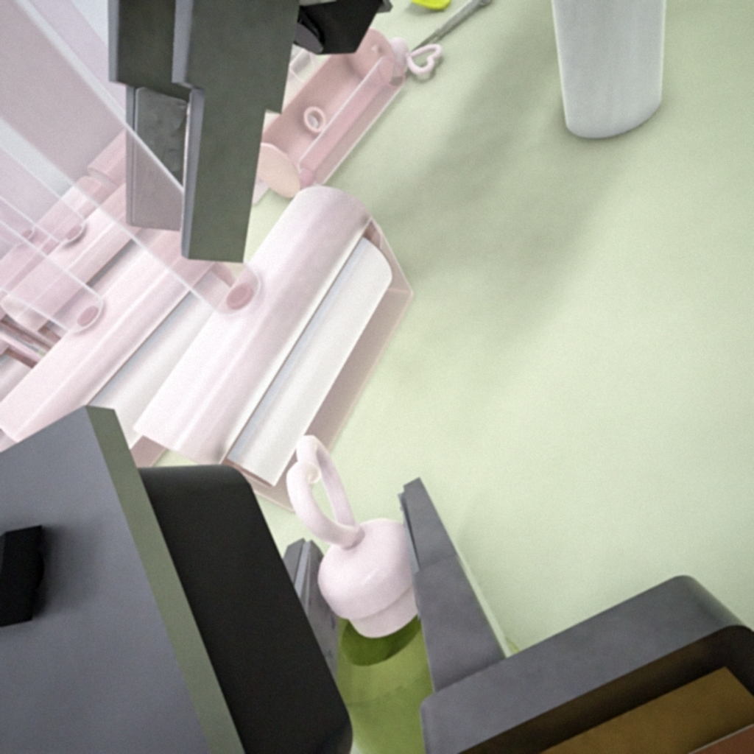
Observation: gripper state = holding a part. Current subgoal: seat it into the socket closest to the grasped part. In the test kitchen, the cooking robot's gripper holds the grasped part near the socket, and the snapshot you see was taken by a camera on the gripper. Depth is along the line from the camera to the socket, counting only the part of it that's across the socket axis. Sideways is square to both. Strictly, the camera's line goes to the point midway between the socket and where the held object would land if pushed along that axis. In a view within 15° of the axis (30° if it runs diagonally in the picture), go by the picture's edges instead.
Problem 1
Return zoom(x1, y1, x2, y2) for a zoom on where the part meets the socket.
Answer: zoom(230, 310, 630, 710)
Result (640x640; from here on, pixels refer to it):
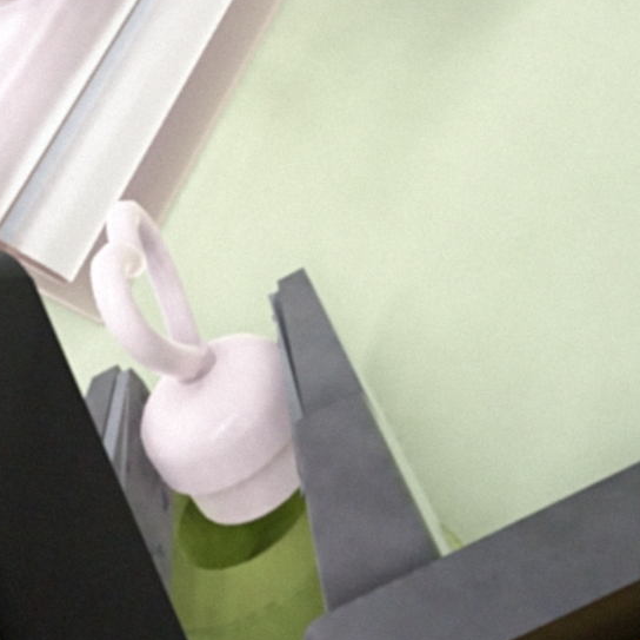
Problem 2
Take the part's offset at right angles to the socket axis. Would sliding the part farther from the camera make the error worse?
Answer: No
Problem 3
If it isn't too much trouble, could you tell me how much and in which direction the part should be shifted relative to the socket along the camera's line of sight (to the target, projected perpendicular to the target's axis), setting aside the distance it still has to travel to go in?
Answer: 4.3 mm away from the camera
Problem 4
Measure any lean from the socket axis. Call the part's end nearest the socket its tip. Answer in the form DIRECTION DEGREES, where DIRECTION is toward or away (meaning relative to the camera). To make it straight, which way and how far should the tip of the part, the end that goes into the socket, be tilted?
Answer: toward 3
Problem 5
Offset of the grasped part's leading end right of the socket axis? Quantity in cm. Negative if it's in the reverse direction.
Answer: 0.34
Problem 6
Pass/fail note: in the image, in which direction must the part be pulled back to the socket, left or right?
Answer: Left
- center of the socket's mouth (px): (247, 496)
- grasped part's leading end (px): (256, 464)
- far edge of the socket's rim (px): (224, 458)
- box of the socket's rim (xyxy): [177, 434, 319, 569]
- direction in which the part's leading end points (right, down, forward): [0.48, 0.85, 0.22]
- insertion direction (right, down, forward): [0.50, 0.85, 0.18]
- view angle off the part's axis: 55°
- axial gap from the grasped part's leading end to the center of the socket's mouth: 0.58 cm
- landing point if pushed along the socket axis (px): (277, 496)
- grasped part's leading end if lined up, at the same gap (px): (227, 465)
